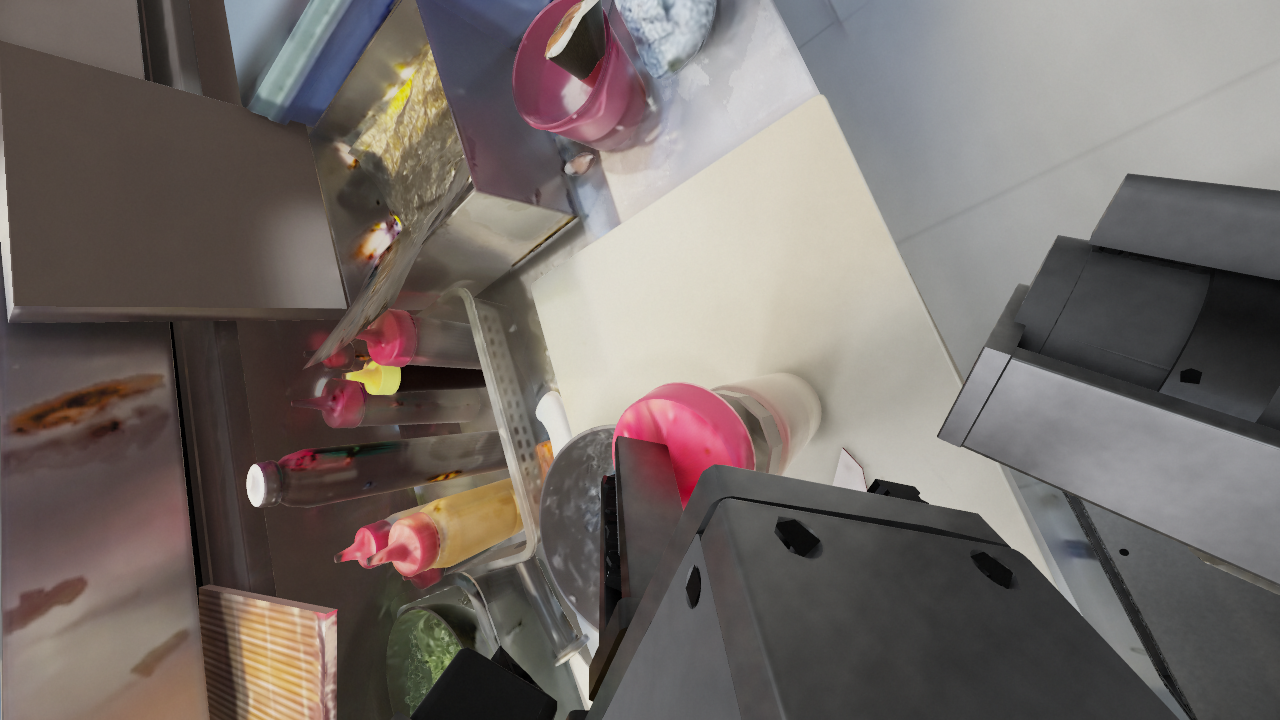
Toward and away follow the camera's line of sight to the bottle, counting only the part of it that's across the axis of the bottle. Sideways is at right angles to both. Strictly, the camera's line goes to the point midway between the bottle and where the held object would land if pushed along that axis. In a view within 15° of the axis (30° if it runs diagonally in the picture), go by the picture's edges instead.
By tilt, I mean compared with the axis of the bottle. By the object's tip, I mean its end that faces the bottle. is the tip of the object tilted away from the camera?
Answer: no
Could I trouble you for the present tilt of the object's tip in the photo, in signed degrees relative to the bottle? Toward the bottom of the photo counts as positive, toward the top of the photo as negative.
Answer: -10°
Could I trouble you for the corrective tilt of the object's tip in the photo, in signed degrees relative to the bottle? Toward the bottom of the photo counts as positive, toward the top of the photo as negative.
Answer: +10°
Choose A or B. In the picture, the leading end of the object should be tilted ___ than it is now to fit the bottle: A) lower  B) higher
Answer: A
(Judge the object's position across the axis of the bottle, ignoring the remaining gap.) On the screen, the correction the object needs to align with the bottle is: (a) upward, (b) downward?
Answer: (b) downward
